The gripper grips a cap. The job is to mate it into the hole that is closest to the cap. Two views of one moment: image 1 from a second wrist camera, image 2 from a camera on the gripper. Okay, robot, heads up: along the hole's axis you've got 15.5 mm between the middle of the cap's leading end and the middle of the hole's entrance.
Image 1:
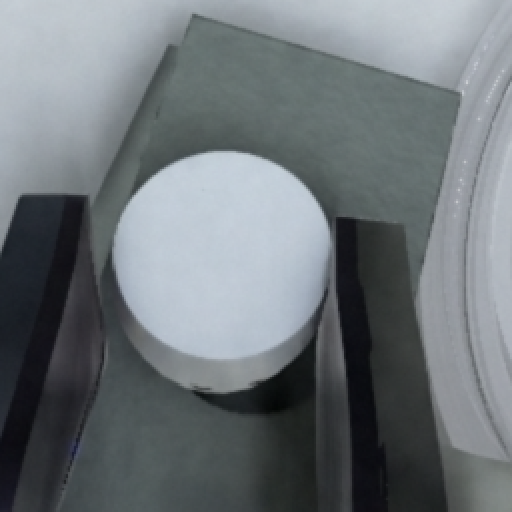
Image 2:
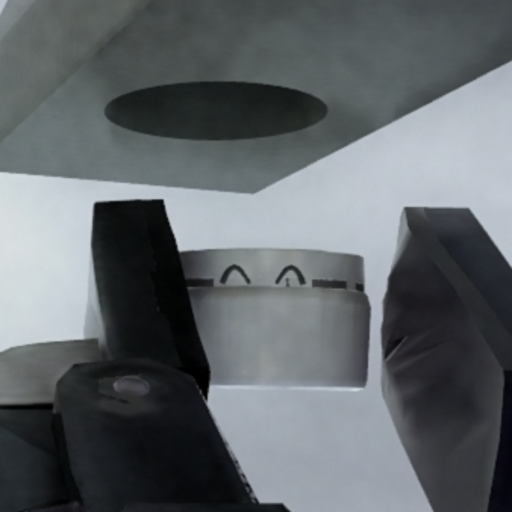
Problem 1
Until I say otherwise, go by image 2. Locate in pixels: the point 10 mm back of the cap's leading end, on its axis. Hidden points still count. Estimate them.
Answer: (259, 353)
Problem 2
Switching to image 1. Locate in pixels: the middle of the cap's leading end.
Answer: (220, 293)
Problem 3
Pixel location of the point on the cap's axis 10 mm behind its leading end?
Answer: (223, 261)
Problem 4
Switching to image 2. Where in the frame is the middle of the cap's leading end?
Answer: (260, 256)
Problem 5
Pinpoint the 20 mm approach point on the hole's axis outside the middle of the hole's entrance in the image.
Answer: (213, 300)
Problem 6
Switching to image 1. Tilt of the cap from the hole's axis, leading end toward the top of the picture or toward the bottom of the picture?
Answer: down
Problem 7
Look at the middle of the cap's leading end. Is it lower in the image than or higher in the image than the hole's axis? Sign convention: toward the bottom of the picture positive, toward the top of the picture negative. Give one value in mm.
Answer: +1.2
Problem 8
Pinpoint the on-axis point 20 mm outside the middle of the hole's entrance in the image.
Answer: (267, 273)
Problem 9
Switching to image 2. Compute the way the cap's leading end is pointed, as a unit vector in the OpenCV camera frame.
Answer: [0.02, -1.00, 0.07]
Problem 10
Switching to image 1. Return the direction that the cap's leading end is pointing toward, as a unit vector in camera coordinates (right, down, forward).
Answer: [-0.11, 0.51, 0.85]
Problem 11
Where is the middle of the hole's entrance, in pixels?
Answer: (255, 311)
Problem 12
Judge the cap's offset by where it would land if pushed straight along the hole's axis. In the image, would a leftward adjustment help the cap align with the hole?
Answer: No
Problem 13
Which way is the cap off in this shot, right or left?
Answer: It's off to the left.
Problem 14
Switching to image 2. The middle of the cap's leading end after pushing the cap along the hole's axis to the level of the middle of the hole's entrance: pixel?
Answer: (261, 110)
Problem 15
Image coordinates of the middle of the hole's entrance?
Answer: (214, 112)
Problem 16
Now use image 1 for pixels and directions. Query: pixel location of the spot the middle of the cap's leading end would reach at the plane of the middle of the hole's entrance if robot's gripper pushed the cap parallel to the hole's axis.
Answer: (215, 320)
